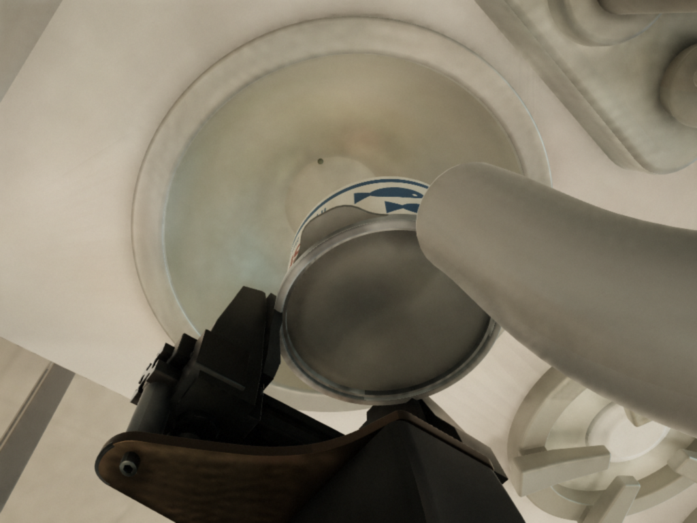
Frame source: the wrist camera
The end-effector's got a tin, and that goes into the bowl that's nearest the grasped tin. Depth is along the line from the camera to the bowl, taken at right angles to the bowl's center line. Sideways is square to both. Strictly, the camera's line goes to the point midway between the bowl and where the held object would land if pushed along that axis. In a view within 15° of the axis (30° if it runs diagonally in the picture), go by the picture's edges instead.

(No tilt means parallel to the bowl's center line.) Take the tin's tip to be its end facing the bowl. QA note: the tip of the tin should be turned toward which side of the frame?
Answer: Left
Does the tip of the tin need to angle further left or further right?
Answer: Further left
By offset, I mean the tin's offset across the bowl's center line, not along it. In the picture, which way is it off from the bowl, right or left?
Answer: right
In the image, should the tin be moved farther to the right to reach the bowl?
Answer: No
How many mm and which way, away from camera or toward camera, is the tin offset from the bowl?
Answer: 5.1 mm toward the camera.
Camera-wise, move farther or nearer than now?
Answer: Farther
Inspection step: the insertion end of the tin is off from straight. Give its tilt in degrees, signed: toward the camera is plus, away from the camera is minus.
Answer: 3°
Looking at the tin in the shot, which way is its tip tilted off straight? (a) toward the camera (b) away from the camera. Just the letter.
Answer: a
